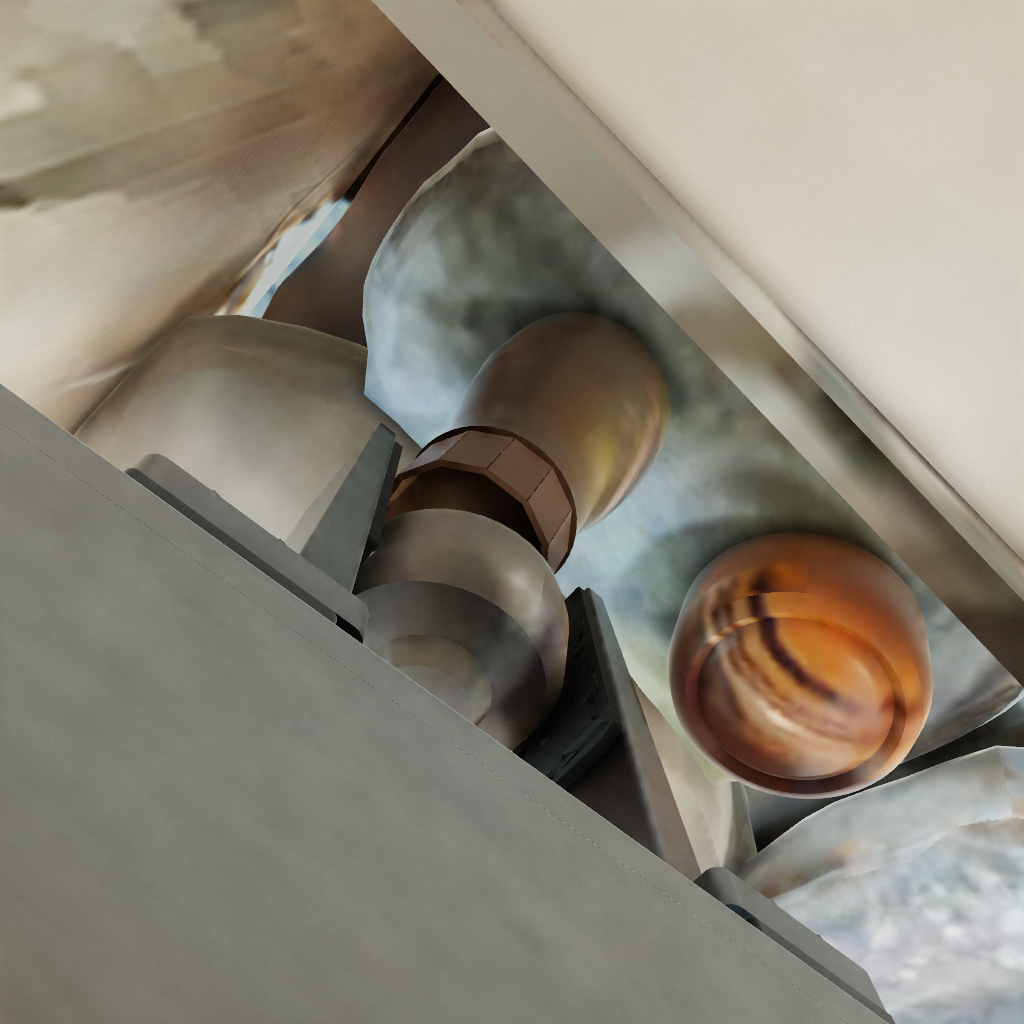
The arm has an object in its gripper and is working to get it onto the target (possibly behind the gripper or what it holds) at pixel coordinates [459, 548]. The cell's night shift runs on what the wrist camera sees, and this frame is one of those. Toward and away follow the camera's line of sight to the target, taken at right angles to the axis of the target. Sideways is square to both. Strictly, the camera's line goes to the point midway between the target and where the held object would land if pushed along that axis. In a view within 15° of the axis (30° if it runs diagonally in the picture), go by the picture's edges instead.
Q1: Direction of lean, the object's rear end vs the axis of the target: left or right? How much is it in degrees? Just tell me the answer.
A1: Right, 12°

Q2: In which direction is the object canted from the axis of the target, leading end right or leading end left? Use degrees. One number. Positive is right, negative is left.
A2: -12
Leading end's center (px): (449, 609)
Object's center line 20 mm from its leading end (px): (428, 681)
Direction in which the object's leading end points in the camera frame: [0.11, -0.48, 0.87]
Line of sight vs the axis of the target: 33°
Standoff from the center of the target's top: 20 mm
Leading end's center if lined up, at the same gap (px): (418, 597)
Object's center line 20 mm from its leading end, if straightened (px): (404, 670)
